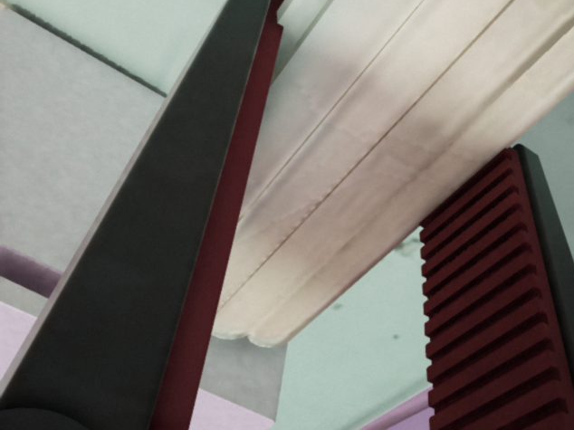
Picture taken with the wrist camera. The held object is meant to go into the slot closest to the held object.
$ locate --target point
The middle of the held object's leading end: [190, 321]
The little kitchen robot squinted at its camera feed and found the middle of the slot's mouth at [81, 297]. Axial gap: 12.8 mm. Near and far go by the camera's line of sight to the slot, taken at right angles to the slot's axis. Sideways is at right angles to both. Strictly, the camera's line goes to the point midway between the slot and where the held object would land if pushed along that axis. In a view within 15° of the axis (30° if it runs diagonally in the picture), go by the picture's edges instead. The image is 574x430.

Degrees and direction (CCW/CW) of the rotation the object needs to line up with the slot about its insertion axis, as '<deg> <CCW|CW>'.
11 CW
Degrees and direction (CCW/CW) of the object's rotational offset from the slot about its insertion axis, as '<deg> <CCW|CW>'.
11 CCW
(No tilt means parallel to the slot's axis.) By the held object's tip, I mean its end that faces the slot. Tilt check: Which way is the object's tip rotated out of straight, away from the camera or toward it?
The tip is rotated 2° toward the camera.
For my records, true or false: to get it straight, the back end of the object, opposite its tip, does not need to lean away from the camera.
True
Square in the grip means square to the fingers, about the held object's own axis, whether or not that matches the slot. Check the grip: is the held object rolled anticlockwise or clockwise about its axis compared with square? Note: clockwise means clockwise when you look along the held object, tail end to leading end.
anticlockwise
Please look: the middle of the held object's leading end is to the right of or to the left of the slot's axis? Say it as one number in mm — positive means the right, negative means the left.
21.6
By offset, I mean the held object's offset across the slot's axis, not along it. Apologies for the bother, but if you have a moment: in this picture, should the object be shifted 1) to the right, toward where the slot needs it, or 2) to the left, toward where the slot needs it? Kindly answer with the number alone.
2
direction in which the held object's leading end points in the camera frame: [-0.54, 0.59, 0.60]
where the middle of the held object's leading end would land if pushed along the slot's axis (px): [166, 347]
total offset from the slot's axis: 21.9 mm
